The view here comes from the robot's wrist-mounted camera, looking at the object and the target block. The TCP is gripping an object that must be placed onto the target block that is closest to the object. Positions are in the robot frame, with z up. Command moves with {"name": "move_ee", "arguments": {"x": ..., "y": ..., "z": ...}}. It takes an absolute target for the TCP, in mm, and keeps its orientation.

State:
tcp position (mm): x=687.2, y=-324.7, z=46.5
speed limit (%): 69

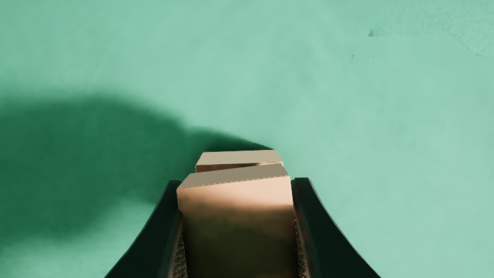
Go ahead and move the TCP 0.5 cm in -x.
{"name": "move_ee", "arguments": {"x": 682.2, "y": -324.7, "z": 46.5}}
